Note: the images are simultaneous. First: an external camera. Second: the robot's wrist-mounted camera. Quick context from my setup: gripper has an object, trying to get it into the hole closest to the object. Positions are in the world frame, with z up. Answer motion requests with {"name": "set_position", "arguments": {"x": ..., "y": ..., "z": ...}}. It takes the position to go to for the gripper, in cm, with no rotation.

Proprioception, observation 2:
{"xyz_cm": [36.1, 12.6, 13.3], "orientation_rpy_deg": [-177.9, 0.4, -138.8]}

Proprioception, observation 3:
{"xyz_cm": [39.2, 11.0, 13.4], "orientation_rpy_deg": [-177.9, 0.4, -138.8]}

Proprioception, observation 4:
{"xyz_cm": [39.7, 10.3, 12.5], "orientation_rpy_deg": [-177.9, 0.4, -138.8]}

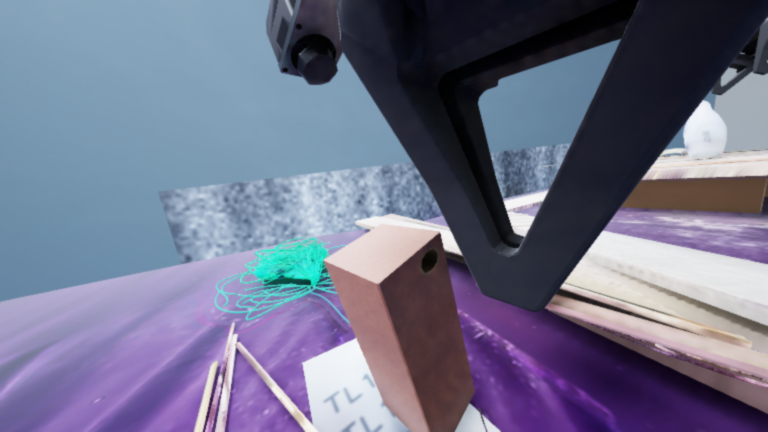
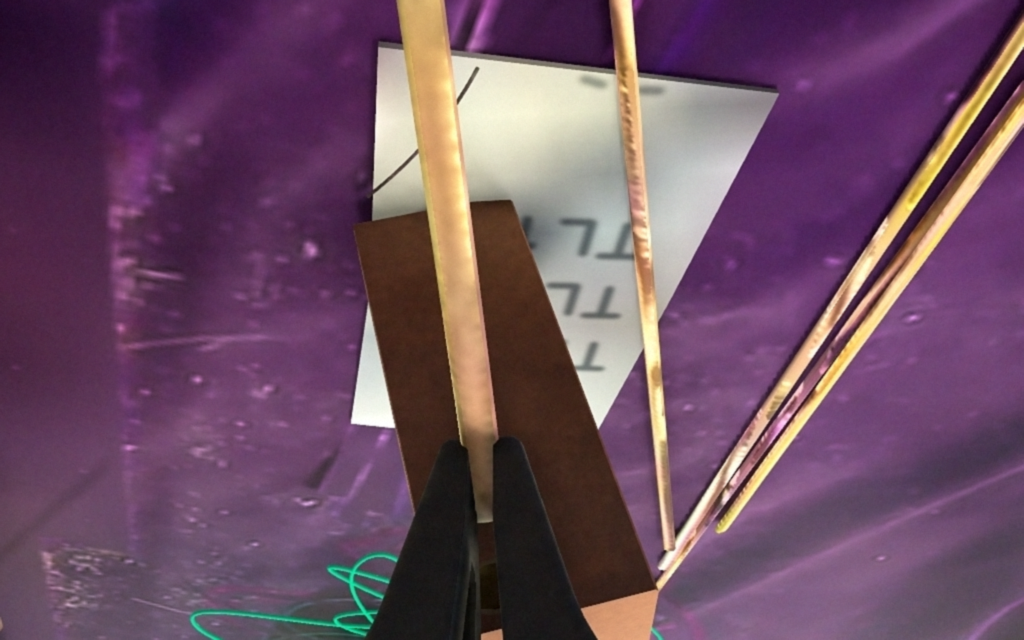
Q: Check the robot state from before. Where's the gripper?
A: [39.7, 10.3, 12.5]
